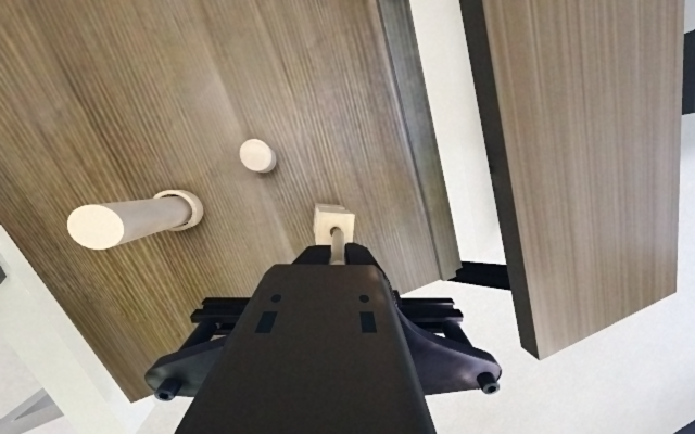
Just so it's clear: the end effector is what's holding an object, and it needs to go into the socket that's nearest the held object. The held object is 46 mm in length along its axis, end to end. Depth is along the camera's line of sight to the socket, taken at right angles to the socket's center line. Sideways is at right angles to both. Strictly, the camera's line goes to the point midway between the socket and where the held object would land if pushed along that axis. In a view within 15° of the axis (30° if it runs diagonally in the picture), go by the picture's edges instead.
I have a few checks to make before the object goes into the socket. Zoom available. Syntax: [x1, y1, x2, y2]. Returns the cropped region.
[290, 180, 400, 290]
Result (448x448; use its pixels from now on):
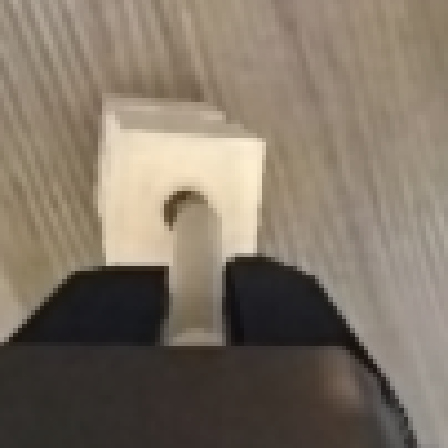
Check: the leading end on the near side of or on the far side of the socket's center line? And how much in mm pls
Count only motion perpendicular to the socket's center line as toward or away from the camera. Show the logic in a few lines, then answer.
Leading end at (198, 224), socket at (187, 212)
Gap along the axis ≈ 11.4 mm
Pushed straight in, it lands at (189, 210)
Its miss has a component of 0.9 px to the near side
Scale that way ≈ 4.9 px/mm
Offset = 0.9 / 4.9 = 0.2 mm
So: 0.2 mm to the near side
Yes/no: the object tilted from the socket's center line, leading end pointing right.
yes
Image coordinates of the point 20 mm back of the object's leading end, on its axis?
(197, 271)
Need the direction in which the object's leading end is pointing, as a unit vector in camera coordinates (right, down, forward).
[-0.03, -0.29, 0.96]
